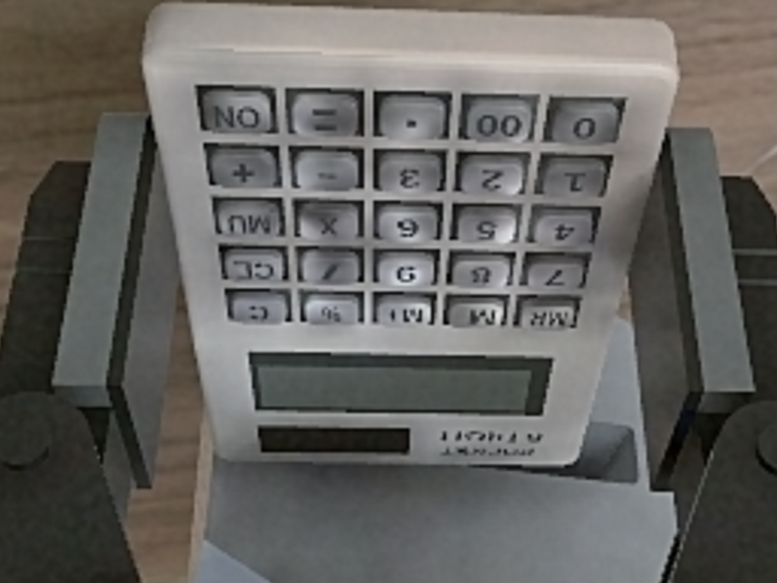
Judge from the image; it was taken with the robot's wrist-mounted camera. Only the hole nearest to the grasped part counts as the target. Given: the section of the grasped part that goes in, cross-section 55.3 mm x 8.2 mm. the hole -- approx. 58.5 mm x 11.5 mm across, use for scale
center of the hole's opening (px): (466, 434)
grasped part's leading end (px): (397, 443)
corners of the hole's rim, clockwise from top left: (287, 382), (634, 426), (640, 485), (282, 444)
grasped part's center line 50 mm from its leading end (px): (405, 248)
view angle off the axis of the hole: 34.8°
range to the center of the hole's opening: 22.1 cm
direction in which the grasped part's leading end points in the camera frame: [-0.07, 0.56, 0.83]
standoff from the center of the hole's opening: 5 mm
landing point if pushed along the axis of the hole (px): (391, 459)
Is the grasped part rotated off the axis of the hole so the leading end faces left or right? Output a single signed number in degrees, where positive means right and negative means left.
9.2
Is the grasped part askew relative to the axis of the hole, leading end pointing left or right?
right
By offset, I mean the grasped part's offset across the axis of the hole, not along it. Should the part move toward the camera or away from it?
away
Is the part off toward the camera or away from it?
toward
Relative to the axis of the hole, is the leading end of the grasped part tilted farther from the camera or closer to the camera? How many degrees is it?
farther, 6.5°
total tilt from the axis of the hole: 11.3°
